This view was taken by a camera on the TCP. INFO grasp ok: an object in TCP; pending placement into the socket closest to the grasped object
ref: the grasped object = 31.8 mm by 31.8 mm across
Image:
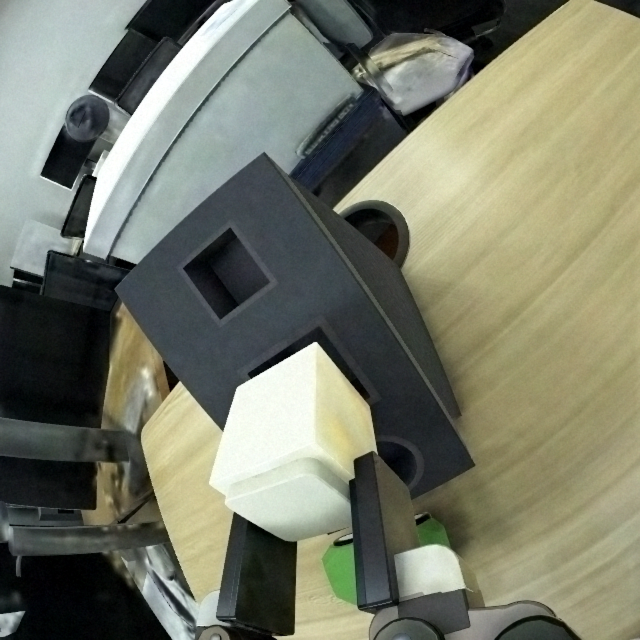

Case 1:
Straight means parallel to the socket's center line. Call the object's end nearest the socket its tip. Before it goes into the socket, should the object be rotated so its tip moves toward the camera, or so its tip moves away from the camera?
It should be rotated so its tip moves away from the camera.
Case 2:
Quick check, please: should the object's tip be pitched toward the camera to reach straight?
No
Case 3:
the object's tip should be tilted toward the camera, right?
no
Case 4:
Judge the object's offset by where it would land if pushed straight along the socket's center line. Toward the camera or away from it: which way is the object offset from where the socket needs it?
Toward
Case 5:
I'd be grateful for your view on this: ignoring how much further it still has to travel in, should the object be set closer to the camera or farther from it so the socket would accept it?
farther
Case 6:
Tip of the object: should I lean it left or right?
Right.
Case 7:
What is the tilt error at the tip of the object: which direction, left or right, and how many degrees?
Left, 7°
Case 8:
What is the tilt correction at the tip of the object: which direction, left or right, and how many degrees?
Right, 7°
